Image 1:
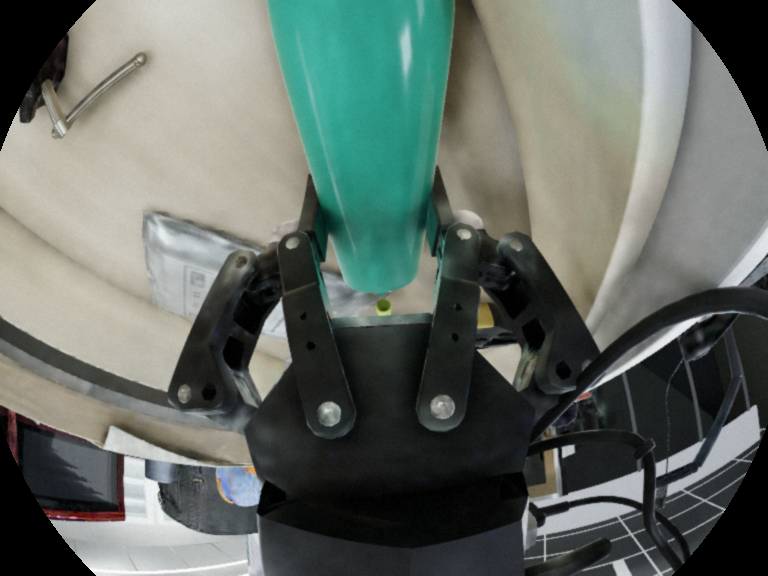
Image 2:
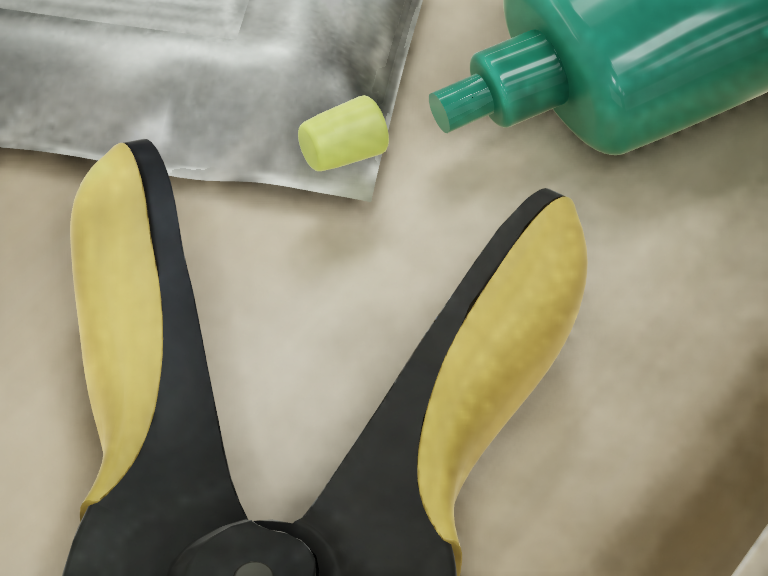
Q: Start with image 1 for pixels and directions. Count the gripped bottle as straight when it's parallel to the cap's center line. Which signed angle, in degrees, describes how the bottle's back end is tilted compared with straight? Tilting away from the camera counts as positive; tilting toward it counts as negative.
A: -6°
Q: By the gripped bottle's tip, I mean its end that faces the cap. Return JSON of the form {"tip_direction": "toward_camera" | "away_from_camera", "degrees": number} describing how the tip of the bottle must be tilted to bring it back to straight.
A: {"tip_direction": "toward_camera", "degrees": 6}
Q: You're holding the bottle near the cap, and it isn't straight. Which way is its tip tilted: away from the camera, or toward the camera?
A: away
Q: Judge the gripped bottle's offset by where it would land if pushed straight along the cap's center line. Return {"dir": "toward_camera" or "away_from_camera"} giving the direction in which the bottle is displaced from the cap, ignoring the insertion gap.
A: {"dir": "away_from_camera"}
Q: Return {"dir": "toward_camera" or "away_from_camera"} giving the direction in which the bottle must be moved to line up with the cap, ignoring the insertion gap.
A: {"dir": "toward_camera"}
